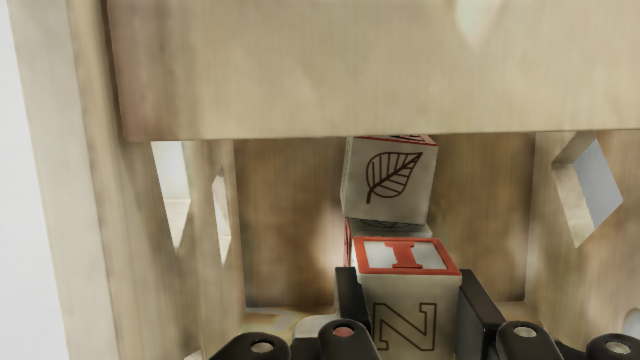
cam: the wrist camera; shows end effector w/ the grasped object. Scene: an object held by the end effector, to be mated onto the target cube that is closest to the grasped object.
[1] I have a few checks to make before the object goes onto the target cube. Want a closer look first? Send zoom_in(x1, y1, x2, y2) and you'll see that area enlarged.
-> zoom_in(320, 180, 500, 360)
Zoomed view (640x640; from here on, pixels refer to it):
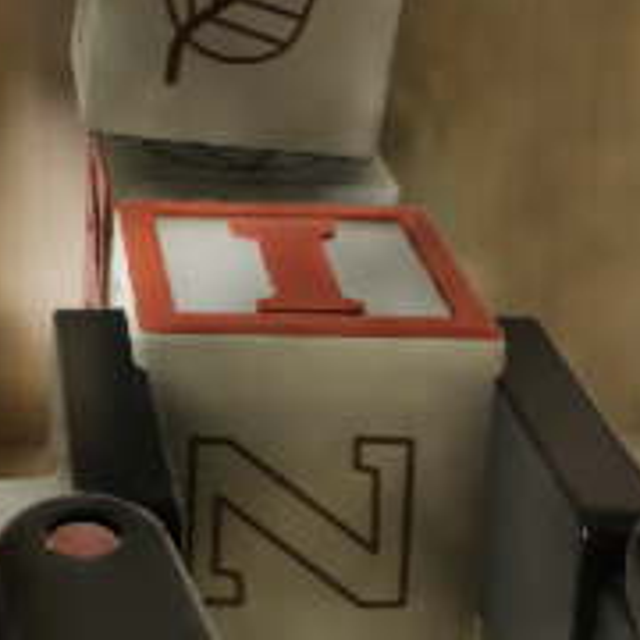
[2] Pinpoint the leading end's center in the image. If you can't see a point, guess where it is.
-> (261, 351)
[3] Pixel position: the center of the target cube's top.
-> (247, 322)
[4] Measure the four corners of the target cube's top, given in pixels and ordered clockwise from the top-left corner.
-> (104, 182), (406, 188), (385, 457), (94, 451)
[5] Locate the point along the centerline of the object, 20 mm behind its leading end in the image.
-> (293, 450)
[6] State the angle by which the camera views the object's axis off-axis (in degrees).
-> 26
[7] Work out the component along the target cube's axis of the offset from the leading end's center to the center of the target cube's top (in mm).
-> 15
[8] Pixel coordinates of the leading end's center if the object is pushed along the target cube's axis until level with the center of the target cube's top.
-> (242, 291)
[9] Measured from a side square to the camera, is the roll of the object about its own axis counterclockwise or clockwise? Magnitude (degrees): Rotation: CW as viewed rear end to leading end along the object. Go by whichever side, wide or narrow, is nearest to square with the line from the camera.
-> 20° clockwise
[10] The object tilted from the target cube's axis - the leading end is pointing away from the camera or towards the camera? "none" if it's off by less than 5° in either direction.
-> none
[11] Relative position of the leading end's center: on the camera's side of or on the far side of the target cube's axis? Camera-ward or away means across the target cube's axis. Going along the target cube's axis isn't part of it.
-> camera's side
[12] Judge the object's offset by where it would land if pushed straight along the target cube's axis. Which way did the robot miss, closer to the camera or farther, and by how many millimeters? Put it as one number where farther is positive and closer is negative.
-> -4 mm
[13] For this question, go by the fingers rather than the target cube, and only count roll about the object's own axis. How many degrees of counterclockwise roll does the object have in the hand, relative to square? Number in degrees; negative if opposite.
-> -1
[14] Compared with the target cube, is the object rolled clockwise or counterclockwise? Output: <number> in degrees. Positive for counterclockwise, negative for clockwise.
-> 0
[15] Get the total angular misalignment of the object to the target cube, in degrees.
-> 0
